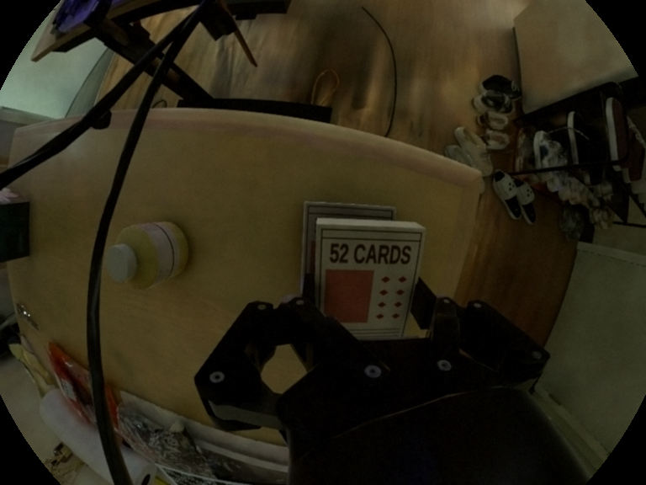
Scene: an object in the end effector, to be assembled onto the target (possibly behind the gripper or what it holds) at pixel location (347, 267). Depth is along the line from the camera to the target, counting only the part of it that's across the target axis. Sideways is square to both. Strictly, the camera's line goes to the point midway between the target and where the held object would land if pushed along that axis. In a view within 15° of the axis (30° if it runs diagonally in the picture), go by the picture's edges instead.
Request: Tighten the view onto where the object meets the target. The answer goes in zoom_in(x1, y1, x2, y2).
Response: zoom_in(230, 160, 460, 390)
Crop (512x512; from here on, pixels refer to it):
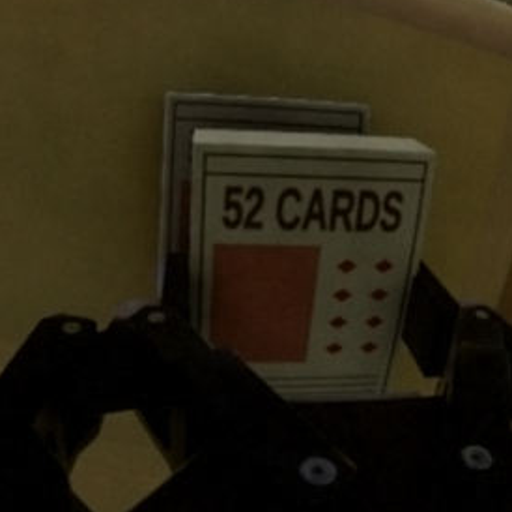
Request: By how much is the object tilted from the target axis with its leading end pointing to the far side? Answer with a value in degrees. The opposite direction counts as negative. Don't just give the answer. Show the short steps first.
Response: Leading end at (295,276)
10 mm back along its center line: (300,291)
If it were straight, that would be at (299,286)
The difference has a component of 4.6 px to the far side
At about 3.16 px/mm, that's 4.6 / 3.16 = 1.5 mm
Its tail end leans asin(1.5 / 10) = 9° that way, so its leading end points to the near side
Final answer: -9
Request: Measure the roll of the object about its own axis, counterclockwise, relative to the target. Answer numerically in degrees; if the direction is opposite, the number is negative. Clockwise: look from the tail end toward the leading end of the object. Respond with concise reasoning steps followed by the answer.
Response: Across its leading end, its midline runs from (190,274) to (393,276)
Matched to the target, that would run from (190,272) to (393,277)
So it's rolled about 1° counterclockwise
Final answer: +1
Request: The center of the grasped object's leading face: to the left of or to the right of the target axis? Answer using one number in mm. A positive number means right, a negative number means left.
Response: +5.6
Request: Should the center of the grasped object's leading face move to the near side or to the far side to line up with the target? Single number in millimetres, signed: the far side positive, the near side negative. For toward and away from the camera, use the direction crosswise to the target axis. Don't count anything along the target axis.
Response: -12.8
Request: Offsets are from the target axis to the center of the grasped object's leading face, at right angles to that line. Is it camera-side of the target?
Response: No.
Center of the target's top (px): (261,239)
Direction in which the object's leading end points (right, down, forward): [-0.01, -0.29, 0.96]
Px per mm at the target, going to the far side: 3.0
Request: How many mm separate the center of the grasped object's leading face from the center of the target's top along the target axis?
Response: Can't tell exactly from nearly end-on: about 0 to 11 mm. A side view would help.
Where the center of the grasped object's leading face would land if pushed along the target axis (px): (291,268)
